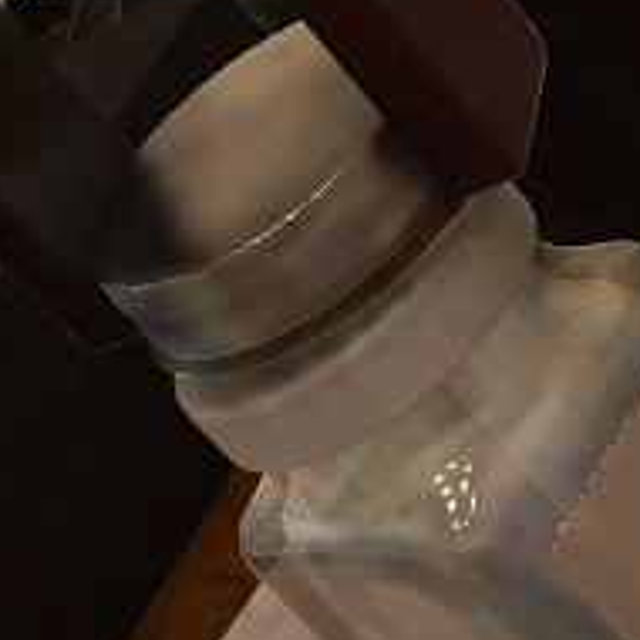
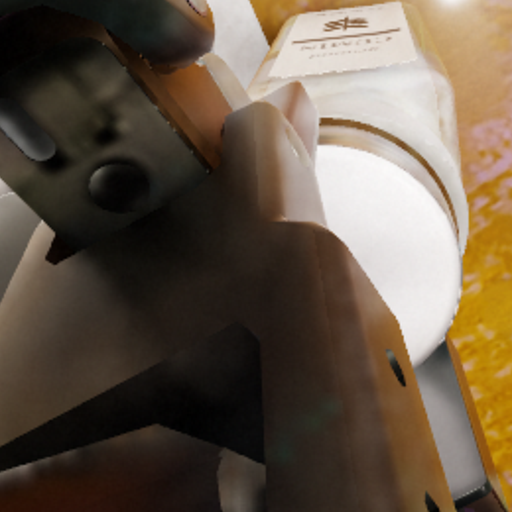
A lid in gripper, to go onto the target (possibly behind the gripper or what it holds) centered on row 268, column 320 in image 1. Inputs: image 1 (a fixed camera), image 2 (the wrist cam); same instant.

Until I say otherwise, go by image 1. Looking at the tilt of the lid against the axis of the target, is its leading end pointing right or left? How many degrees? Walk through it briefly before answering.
Leading end at (319,225)
10 mm back along its center line: (262,157)
If it were straight, that would be at (258,156)
The difference has a component of 2.5 px right
At about 9.88 px/mm, that's 2.5 / 9.88 = 0.3 mm
Its rear end leans asin(0.3 / 10) = 2° that way, so its leading end points left
So: 2° left
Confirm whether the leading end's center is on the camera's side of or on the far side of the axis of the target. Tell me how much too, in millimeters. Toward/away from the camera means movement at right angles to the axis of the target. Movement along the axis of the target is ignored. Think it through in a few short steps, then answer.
Image 1: leading end at (319,225), target at (320,268)
Image 2: leading end at (328,241), target at (351,226)
Let g be the gap along the axis, d the offset away from image 1's camera, and s the offset to the right in image 1
s ≈ 2.8 mm
In image 1 it looks 3.4 mm out along the axis: 0.93 g + 0.37 d = 3.4
In image 2 it looks 2.7 mm out along the axis: 0.47 g + 0.81 d - 0.35 s = 2.7
Solving: g = 2.4 mm, d = 3.1 mm
So: 3.1 mm to the far side
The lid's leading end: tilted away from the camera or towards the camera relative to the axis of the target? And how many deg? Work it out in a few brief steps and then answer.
If it were straight, the lid would be seen about 69° from end-on
It's seen about 65° from end-on
Its rear end leans 69 - 65 = 4° towards the camera, so its leading end points away from the camera
So: 4° away
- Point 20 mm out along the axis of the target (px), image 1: (196,128)
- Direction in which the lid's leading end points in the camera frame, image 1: [0.63, 0.69, 0.36]
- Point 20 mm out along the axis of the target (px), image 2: (348,293)
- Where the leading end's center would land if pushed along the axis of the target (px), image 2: (328,234)
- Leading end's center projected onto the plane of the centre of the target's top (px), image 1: (334,241)
